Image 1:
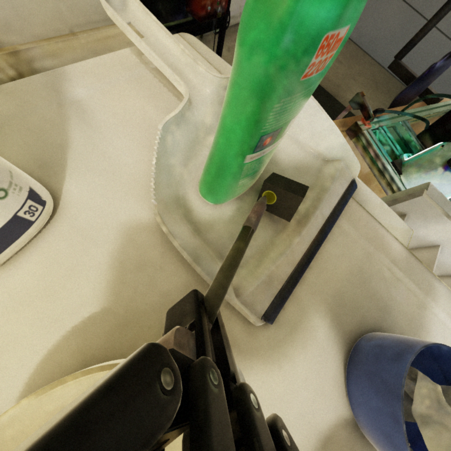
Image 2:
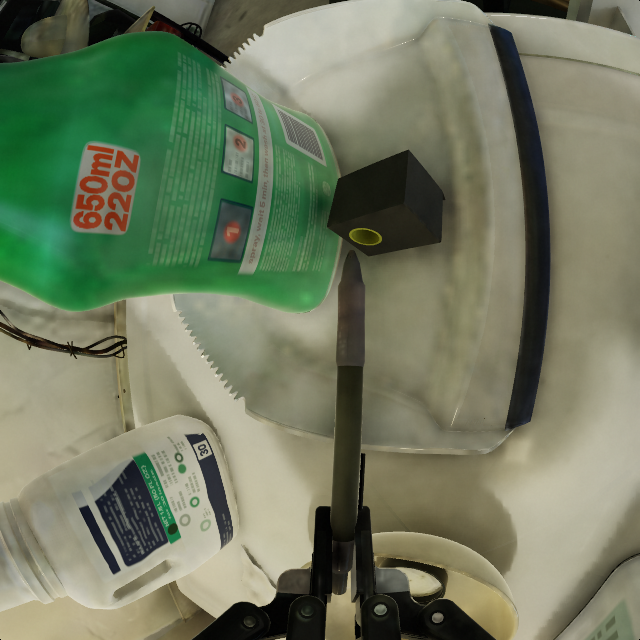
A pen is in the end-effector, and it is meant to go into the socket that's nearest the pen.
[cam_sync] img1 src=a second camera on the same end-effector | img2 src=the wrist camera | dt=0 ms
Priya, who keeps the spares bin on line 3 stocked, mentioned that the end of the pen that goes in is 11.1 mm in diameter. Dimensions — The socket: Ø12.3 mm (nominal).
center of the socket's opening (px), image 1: (269, 197)
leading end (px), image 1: (265, 196)
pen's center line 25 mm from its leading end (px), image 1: (257, 212)
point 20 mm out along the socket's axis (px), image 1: (261, 206)
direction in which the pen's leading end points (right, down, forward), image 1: [0.42, -0.64, 0.64]
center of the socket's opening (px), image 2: (365, 237)
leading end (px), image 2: (351, 251)
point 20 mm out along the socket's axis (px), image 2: (358, 278)
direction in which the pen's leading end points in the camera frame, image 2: [0.04, -0.97, 0.25]
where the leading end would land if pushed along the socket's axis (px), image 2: (355, 233)
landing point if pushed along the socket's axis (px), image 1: (268, 193)
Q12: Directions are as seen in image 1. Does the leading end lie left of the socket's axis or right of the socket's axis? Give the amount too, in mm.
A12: 2 mm left
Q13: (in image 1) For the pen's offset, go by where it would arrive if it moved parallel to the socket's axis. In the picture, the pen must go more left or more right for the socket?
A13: More right
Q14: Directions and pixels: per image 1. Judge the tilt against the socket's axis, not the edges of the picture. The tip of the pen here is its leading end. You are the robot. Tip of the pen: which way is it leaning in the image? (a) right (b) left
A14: b
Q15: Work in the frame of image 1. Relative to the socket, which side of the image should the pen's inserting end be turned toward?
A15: Right
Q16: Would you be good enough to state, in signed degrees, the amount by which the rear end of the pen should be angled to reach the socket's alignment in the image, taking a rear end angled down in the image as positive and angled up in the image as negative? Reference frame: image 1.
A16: -7°
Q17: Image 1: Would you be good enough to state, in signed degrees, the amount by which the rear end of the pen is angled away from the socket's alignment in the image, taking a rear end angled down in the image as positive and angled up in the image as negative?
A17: +7°
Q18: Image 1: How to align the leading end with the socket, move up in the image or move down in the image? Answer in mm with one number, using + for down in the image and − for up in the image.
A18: 4
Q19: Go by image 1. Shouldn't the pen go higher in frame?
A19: No
